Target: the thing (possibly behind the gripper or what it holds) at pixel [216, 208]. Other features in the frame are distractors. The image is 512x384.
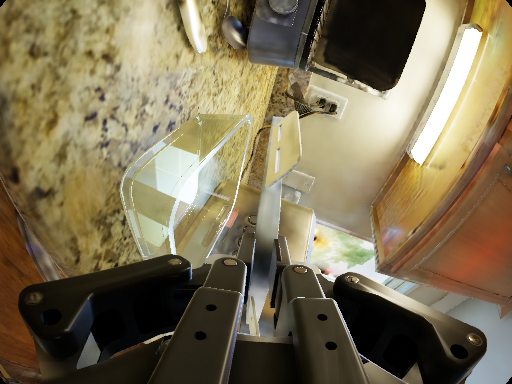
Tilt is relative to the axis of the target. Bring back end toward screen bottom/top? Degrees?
Toward screen bottom, 13°
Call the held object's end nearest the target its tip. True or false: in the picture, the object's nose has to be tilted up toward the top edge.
True
